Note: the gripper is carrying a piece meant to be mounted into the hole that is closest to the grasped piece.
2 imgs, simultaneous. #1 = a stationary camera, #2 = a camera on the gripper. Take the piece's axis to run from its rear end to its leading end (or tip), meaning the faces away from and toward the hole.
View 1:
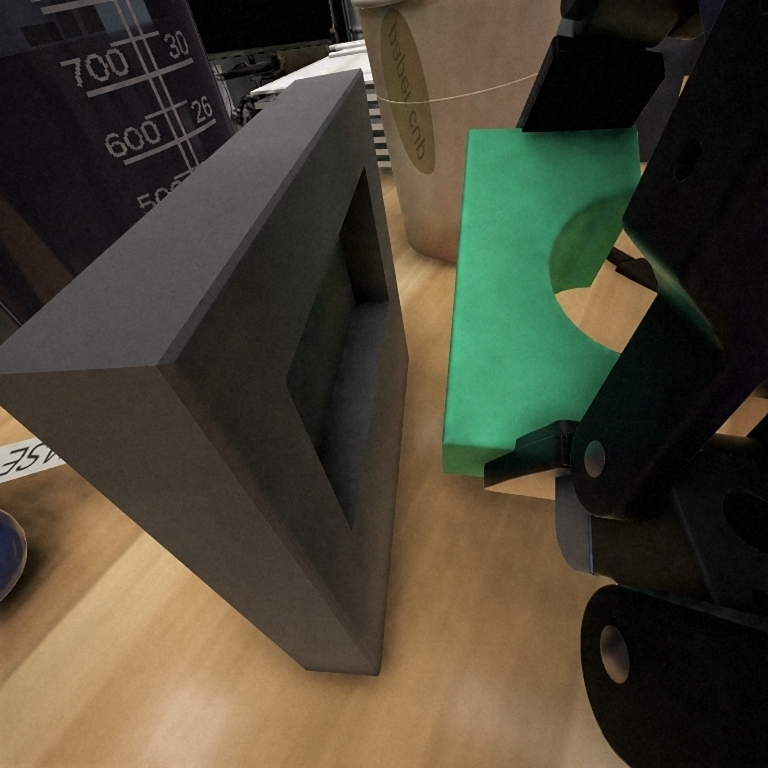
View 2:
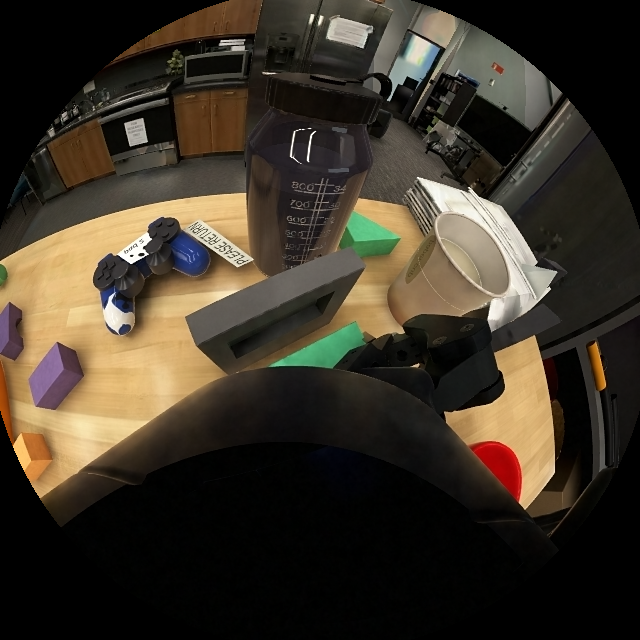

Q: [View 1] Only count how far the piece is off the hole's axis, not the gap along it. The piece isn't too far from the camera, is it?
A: Yes, it is.
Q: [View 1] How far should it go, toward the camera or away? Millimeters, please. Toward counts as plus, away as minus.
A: +11.4 mm
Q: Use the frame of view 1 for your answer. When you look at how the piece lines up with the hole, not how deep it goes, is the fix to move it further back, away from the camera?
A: No
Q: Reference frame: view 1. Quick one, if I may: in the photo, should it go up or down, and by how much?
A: Down, 1.9 mm
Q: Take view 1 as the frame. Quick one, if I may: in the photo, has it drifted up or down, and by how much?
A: Up, 1.9 mm
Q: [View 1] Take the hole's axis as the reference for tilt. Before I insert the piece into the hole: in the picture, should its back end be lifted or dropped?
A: Lifted
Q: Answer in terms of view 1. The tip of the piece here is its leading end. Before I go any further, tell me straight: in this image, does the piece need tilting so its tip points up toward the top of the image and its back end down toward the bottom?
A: No
